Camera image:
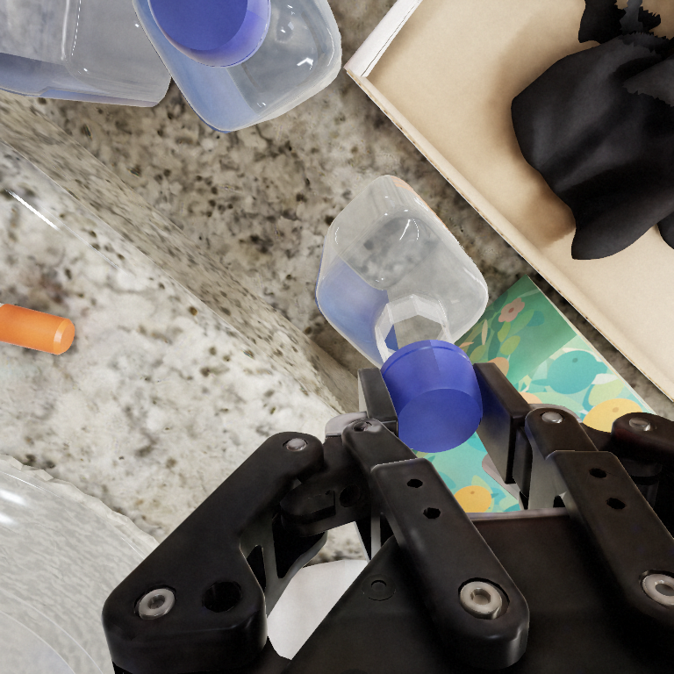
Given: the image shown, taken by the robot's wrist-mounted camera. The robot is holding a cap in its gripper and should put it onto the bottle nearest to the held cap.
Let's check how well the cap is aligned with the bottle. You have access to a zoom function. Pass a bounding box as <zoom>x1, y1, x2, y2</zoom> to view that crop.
<zoom>340, 270, 530, 460</zoom>
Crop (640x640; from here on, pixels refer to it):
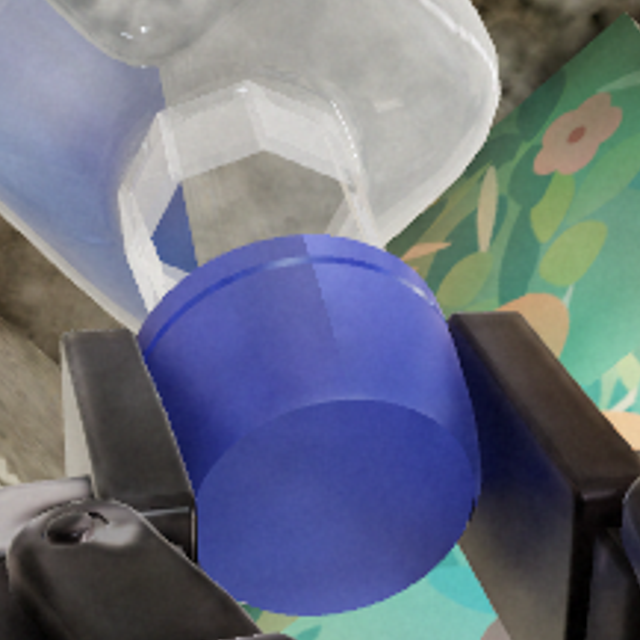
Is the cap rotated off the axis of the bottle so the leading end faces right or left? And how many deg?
1° left
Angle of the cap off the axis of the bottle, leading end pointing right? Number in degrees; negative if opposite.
-1
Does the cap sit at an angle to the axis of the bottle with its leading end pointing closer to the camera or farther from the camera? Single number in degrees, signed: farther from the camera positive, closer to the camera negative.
-10
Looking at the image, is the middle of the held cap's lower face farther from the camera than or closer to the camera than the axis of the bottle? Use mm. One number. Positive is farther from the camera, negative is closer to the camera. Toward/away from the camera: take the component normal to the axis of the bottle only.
8.6
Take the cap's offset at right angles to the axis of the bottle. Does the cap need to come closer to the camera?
Yes.
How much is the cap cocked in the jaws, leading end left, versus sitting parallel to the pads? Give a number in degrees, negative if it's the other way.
1
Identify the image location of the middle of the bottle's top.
(256, 258)
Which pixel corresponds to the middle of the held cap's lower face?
(284, 364)
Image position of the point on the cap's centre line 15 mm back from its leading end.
(317, 463)
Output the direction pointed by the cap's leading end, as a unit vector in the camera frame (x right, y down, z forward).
[-0.06, -0.53, 0.85]
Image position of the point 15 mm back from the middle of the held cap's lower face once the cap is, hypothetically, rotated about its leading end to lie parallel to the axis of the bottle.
(306, 442)
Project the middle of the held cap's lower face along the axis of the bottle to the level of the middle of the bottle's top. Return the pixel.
(274, 332)
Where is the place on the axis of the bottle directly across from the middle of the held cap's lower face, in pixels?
(265, 288)
